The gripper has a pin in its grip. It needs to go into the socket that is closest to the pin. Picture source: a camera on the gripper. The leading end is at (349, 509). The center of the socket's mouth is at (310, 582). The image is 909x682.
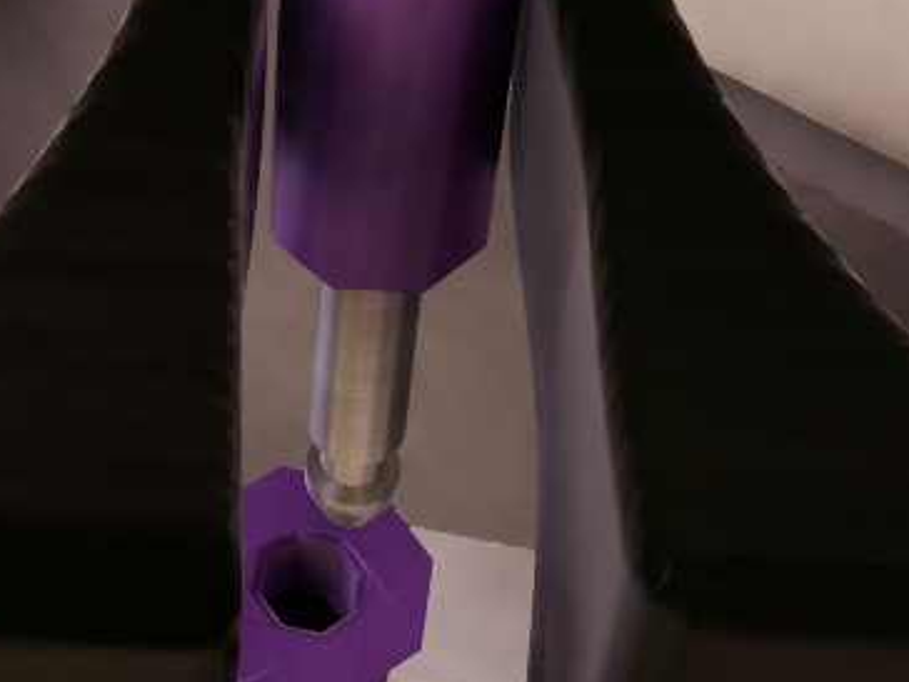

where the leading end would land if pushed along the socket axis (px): (332, 586)
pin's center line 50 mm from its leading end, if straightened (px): (431, 149)
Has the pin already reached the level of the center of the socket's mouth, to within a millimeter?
no
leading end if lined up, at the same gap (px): (326, 504)
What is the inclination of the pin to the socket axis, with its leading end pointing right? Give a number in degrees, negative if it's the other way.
4
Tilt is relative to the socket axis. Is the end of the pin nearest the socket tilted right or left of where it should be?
right
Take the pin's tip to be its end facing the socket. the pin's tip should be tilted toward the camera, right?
no
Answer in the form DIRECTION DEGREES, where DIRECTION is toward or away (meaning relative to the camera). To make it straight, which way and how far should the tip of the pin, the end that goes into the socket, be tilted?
away 5
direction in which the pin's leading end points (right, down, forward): [-0.04, 0.74, 0.67]
